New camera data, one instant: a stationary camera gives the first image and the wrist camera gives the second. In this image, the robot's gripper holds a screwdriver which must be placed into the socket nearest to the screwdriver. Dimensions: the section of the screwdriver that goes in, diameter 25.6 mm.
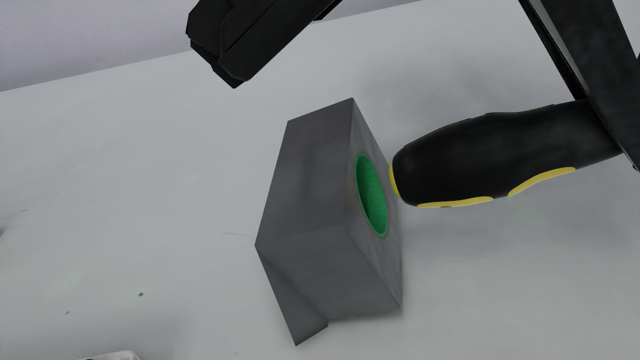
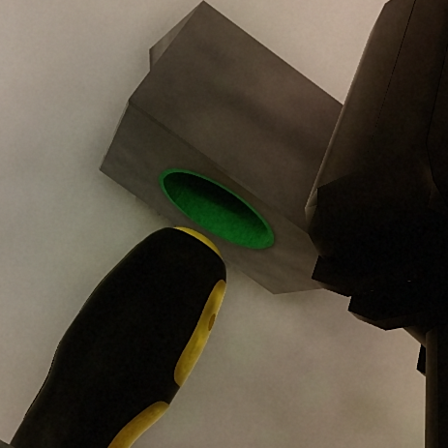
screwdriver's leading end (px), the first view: (391, 182)
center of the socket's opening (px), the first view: (372, 194)
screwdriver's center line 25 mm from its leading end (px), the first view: (468, 162)
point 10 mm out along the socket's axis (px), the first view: (400, 186)
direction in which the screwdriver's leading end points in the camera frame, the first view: [-0.89, 0.25, 0.39]
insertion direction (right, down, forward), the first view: [-0.88, 0.26, 0.39]
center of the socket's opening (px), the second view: (214, 210)
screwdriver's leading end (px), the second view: (201, 237)
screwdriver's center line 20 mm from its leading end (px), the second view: (152, 313)
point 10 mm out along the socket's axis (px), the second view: (191, 245)
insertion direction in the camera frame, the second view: [0.54, -0.79, 0.28]
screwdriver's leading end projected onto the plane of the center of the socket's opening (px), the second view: (219, 209)
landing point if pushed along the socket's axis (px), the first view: (369, 188)
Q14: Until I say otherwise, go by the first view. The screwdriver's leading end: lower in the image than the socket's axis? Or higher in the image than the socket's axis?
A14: higher
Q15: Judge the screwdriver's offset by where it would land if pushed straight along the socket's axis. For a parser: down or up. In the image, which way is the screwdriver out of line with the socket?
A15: up
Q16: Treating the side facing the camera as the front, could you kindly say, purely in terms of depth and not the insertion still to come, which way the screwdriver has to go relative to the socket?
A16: Toward the back
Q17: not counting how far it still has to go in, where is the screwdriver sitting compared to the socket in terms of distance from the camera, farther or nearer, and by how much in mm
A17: nearer, 1.5 mm
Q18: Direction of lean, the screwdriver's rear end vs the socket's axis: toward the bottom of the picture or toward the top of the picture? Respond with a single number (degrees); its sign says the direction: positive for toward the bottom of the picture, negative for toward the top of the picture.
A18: 0.6
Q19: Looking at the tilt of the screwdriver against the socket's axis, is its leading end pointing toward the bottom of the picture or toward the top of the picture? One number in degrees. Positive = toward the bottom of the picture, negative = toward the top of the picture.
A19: -0.6
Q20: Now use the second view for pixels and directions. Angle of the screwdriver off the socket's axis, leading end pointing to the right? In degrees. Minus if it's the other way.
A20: 0.3
